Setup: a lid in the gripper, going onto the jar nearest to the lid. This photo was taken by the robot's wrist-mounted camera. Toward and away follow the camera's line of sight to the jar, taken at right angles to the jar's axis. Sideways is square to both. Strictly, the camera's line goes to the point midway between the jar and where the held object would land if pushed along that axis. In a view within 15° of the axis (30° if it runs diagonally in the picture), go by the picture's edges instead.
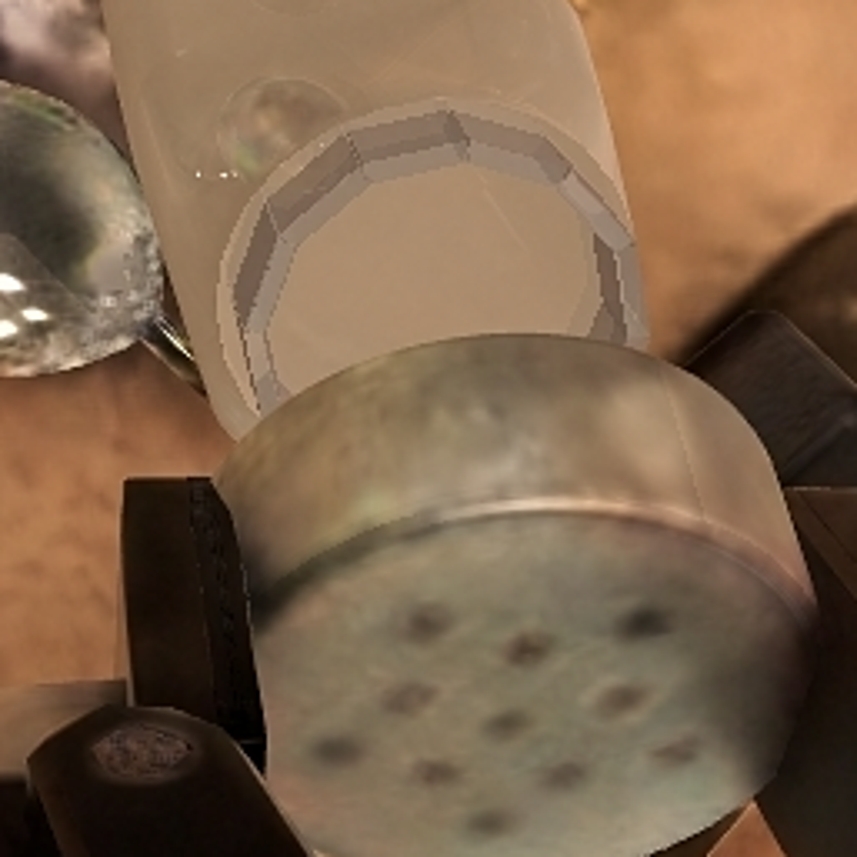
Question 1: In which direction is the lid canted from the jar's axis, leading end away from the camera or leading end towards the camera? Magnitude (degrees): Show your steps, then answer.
If it were straight, the lid would be seen about 31° from end-on
It's seen about 48° from end-on
Its tail end leans 48 - 31 = 17° away from the camera, so its leading end points towards the camera
Answer: towards, 17°

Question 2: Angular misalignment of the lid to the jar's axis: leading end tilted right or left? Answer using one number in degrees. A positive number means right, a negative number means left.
10

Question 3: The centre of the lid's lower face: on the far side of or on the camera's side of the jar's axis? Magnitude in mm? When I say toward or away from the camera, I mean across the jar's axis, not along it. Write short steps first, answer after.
Leading end at (478, 534), jar at (447, 334)
Gap along the axis ≈ 40.4 mm
Pushed straight on, it lands at (378, 307)
Its miss has a component of 53.1 px towards the camera
Scale that way ≈ 10.51 px/mm
Offset = 53.1 / 10.51 = 5.1 mm
Answer: camera's side, 5.1 mm
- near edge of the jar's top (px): (367, 161)
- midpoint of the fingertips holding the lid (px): (477, 612)
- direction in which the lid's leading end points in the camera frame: [-0.01, -0.63, 0.78]
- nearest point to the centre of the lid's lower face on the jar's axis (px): (562, 566)
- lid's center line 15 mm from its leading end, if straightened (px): (528, 647)
